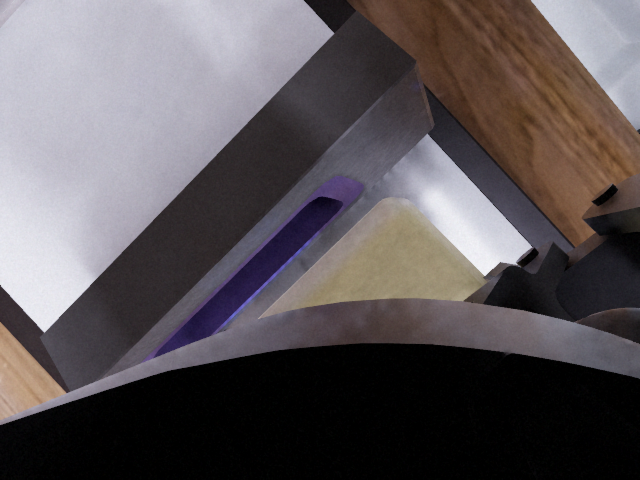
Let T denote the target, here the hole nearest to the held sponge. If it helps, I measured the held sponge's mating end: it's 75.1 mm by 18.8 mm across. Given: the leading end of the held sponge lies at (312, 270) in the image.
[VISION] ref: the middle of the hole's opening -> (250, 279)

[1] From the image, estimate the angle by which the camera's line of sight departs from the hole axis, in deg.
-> 68°
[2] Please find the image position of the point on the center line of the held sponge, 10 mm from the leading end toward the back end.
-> (332, 294)
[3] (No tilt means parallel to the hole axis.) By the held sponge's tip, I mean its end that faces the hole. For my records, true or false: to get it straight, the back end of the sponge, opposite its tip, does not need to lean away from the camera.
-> True
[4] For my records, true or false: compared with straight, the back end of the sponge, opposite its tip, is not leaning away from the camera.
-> False
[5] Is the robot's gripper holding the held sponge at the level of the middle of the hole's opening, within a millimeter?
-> no
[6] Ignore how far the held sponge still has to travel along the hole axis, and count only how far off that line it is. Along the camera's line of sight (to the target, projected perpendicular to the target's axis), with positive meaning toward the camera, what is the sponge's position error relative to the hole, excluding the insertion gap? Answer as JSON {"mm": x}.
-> {"mm": 5.0}
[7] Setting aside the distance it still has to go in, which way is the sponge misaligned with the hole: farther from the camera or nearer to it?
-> Nearer
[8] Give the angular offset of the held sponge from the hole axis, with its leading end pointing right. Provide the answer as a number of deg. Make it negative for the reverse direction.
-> -1
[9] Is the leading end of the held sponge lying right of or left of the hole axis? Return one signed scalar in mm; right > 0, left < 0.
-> +17.2
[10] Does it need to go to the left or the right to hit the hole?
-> left
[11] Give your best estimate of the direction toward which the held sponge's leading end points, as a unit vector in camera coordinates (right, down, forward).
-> [-0.65, -0.72, 0.25]
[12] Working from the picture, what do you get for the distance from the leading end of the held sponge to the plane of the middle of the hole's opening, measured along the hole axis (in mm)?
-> 13.0 mm
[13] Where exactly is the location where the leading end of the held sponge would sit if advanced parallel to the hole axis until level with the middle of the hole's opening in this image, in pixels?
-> (287, 242)
